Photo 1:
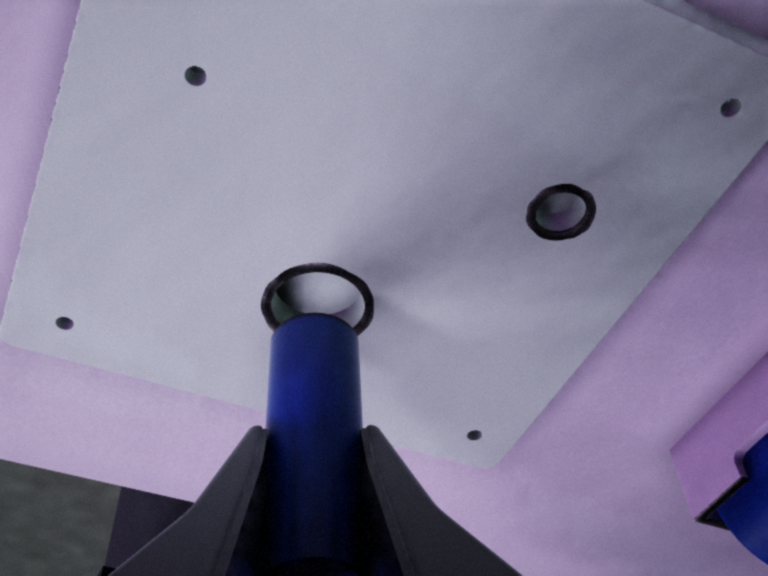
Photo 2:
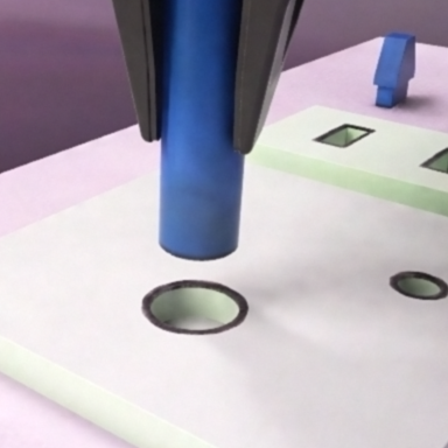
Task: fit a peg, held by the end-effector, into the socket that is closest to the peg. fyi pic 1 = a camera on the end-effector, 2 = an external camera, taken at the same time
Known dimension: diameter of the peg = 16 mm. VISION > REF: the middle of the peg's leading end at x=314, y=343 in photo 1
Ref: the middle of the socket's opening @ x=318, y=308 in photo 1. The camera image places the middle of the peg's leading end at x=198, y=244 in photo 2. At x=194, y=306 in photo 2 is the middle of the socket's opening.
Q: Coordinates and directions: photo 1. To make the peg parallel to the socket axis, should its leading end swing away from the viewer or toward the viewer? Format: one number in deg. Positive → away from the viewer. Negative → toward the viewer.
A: -0.4

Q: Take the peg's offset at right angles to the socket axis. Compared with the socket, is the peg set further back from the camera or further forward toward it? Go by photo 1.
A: Further forward

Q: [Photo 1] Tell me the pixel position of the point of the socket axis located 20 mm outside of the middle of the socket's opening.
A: x=316, y=384

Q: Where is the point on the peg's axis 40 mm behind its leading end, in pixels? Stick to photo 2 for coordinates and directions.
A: x=208, y=41

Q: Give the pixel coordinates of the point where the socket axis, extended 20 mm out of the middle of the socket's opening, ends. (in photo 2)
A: x=197, y=216

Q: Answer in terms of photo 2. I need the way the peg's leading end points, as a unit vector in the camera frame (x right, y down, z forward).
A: [-0.03, 0.89, 0.45]

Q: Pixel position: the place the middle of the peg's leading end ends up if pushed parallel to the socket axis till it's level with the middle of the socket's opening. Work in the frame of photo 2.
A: x=196, y=299

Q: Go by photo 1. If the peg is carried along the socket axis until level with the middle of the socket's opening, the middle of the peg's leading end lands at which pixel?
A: x=315, y=296
